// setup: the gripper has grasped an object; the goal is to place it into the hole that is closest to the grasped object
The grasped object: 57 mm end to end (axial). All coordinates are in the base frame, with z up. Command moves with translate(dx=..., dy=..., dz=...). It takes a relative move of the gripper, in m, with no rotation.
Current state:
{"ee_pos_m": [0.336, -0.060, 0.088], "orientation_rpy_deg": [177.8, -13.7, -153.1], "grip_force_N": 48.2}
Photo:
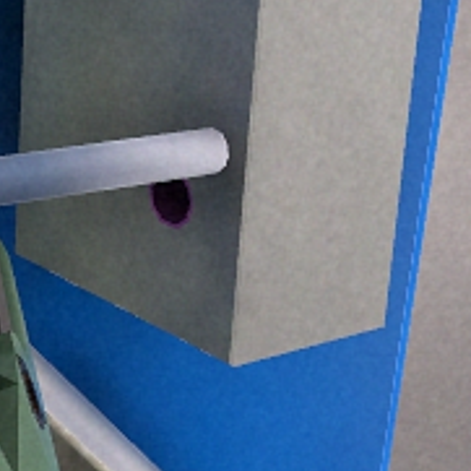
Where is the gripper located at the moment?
[0.336, -0.060, 0.088]

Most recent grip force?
48.2 N
